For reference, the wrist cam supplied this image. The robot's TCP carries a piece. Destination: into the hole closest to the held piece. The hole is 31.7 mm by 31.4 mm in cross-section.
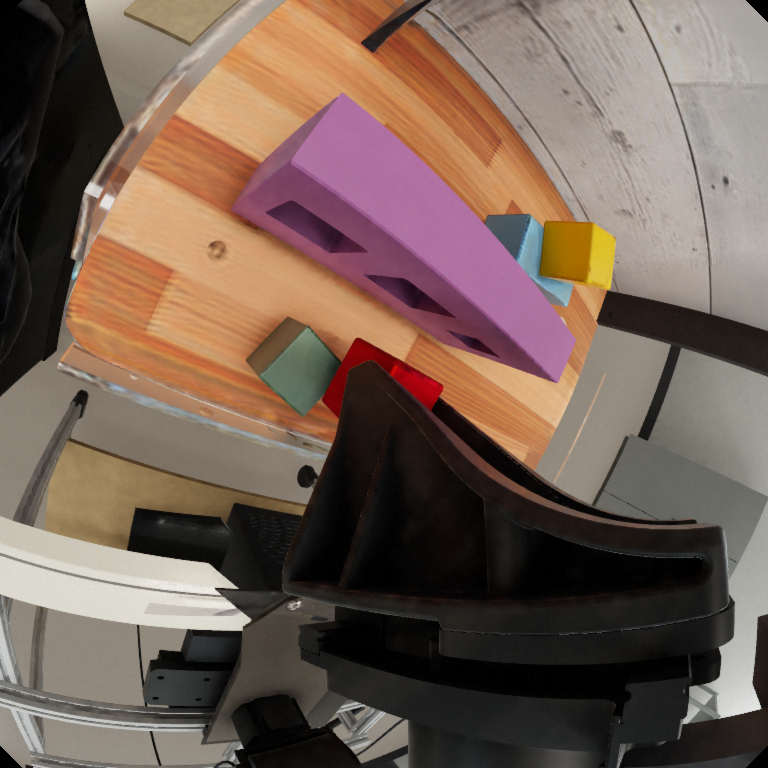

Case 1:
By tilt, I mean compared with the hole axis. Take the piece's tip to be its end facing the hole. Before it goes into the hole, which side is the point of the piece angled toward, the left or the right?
It's angled toward the right.
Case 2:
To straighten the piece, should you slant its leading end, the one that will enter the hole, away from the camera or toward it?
away
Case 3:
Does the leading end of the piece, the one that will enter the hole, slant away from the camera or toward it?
toward
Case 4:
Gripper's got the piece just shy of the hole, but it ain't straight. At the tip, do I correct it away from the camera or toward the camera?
Away
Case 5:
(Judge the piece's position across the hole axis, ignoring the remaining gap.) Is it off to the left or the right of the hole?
right
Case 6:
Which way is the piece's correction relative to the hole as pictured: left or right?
Left
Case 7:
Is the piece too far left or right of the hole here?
right
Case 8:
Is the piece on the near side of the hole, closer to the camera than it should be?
Yes
